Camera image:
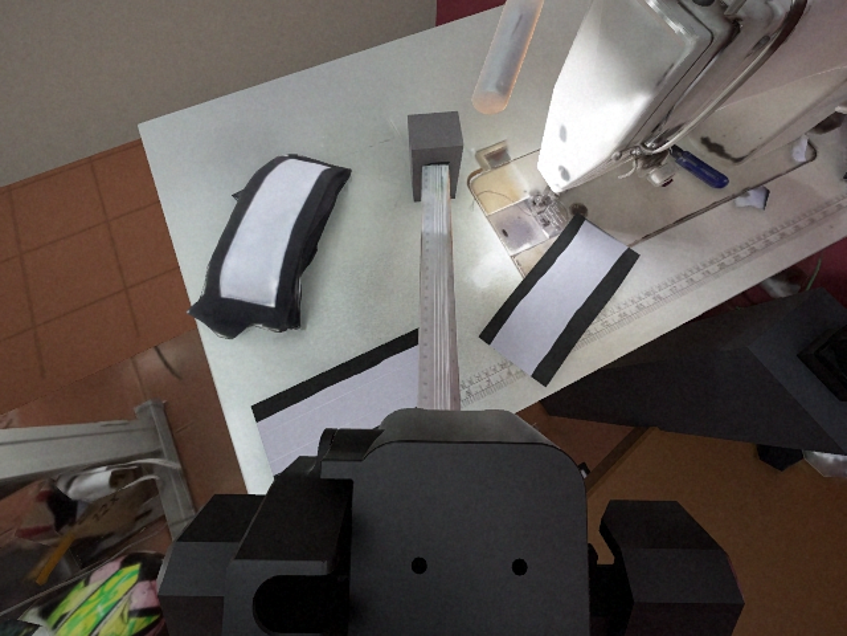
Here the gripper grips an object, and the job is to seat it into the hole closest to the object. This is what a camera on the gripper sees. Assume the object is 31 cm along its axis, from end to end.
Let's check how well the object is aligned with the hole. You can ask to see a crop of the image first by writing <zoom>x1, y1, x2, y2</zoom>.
<zoom>370, 140, 510, 280</zoom>
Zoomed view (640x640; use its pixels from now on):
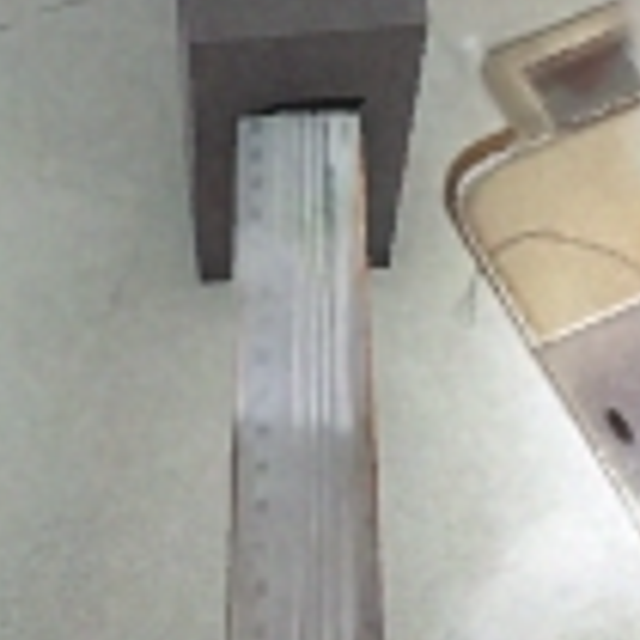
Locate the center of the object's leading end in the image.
[298, 116]
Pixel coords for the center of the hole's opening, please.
[298, 107]
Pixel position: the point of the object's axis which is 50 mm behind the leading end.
[300, 261]
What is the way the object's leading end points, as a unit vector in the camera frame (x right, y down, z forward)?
[0.01, -0.88, 0.47]
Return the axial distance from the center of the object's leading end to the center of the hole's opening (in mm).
2.5 mm
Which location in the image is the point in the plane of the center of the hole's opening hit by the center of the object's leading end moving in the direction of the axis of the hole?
[297, 108]
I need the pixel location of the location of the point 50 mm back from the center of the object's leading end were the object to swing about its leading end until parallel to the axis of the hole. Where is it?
[323, 296]
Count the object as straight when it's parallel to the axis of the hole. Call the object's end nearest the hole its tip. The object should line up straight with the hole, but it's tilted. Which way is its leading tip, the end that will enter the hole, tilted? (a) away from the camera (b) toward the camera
a
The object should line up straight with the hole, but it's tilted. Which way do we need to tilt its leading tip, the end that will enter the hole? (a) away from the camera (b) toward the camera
b
